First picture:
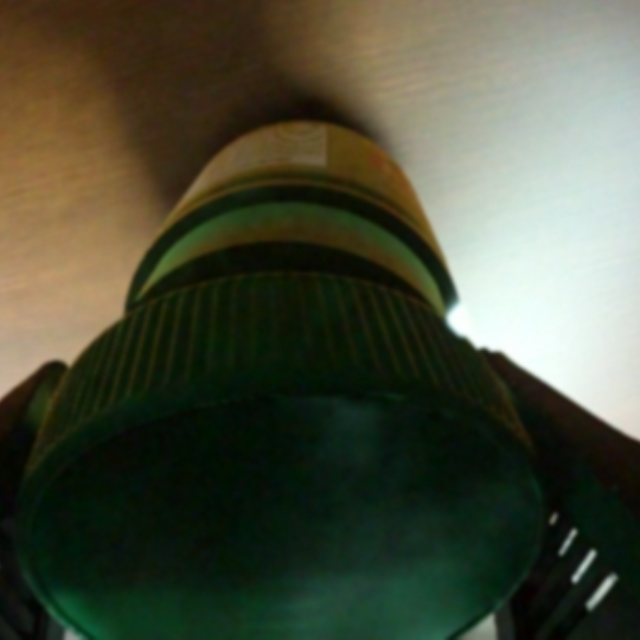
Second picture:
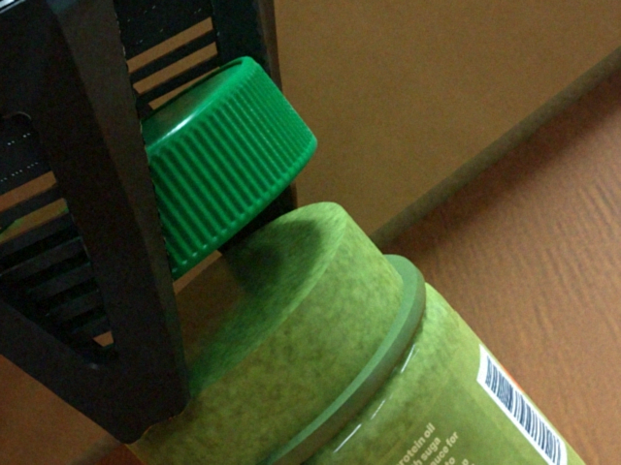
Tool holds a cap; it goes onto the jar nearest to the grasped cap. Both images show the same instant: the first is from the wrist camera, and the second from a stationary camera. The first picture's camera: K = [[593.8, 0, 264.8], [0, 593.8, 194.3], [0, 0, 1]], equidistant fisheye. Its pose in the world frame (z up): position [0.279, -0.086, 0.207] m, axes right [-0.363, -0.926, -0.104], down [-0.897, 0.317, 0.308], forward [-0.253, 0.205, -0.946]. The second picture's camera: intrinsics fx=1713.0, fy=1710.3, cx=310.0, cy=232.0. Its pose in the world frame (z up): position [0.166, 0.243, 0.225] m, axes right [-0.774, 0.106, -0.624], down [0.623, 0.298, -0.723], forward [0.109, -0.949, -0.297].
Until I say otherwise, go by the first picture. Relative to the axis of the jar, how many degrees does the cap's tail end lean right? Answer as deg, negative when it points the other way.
8

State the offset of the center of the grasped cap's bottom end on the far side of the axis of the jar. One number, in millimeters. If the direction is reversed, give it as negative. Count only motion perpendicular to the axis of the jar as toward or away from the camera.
0.7
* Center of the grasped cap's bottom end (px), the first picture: (278, 477)
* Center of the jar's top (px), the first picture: (284, 408)
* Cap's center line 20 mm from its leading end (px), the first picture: (286, 590)
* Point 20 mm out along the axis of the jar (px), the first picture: (273, 496)
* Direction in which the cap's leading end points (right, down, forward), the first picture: [-0.03, -0.32, 0.95]
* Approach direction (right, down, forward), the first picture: [0.10, -0.31, 0.95]
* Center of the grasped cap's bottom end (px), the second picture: (170, 248)
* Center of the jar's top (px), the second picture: (220, 310)
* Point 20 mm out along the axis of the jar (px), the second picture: (151, 233)
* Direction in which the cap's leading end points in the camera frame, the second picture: [0.59, 0.79, 0.19]
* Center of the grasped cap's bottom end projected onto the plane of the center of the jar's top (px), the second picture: (223, 307)
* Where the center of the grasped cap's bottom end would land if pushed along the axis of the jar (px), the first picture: (286, 412)
